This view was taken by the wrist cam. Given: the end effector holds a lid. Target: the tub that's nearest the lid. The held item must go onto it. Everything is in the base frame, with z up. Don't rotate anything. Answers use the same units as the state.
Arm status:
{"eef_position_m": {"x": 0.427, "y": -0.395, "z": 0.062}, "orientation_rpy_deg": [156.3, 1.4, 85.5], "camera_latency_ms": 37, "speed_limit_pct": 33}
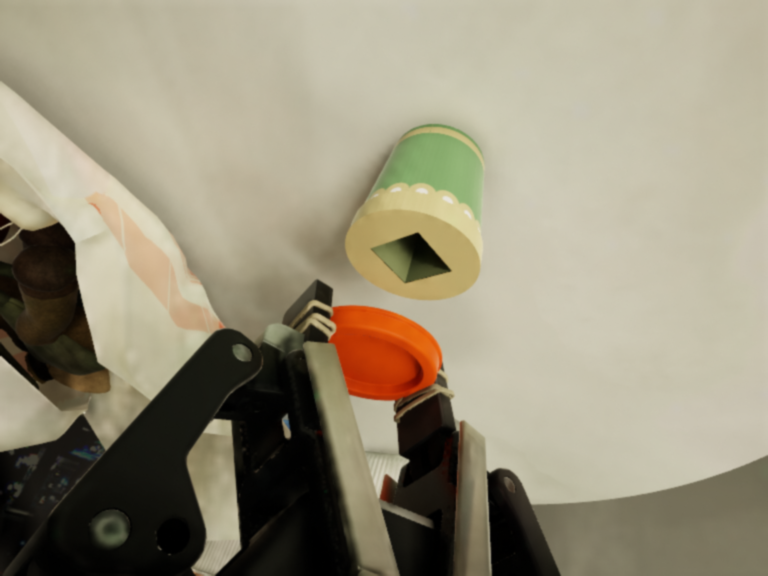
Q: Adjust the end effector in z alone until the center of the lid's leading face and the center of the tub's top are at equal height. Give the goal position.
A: {"x": 0.427, "y": -0.395, "z": 0.040}
